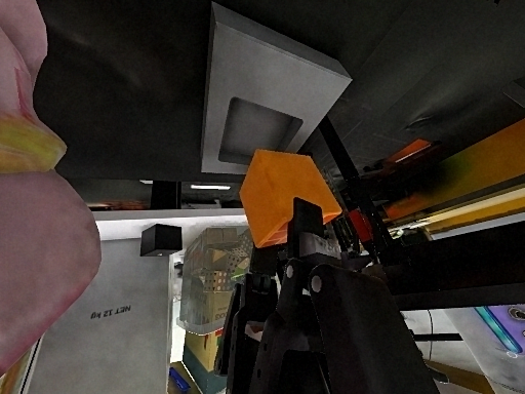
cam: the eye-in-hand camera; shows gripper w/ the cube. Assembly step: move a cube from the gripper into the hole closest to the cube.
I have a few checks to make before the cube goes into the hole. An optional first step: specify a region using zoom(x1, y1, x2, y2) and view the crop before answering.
zoom(160, 30, 390, 260)
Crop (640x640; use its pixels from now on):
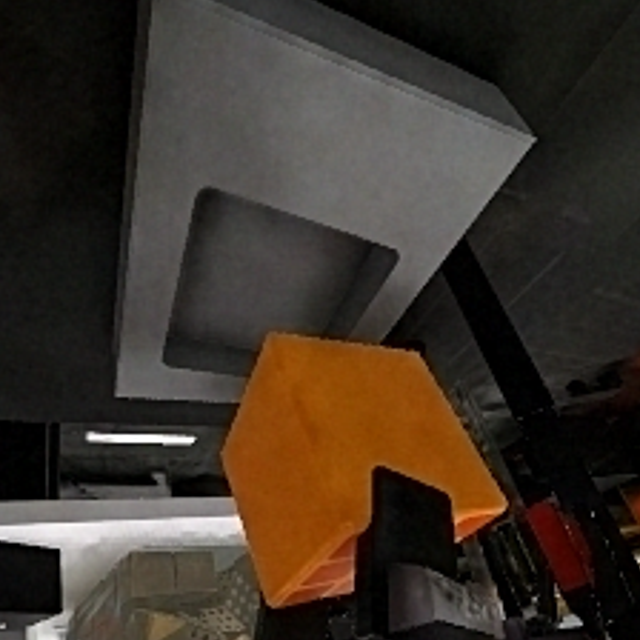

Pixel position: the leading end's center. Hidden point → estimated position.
[313, 403]

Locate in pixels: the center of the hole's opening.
[272, 313]

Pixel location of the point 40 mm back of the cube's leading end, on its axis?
[359, 509]

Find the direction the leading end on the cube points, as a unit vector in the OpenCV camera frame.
[-0.30, -0.83, 0.46]

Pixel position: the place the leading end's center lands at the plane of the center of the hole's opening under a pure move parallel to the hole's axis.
[303, 367]

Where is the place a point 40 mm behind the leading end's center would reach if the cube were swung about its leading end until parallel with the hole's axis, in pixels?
[344, 515]

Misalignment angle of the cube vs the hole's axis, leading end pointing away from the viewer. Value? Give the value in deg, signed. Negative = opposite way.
2.2

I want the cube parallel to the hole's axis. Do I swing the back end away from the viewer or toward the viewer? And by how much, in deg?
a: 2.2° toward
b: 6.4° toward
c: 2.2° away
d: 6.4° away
c

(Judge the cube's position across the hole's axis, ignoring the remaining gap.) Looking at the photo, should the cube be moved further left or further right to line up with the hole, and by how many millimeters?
Further left, 4.8 mm

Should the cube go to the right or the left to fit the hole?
It should go to the left.

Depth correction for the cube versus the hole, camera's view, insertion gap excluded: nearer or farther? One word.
nearer

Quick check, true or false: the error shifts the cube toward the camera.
False

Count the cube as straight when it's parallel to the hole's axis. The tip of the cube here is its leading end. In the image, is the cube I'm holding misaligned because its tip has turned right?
No

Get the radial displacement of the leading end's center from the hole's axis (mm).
29.0 mm

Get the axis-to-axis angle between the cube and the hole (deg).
6.8°
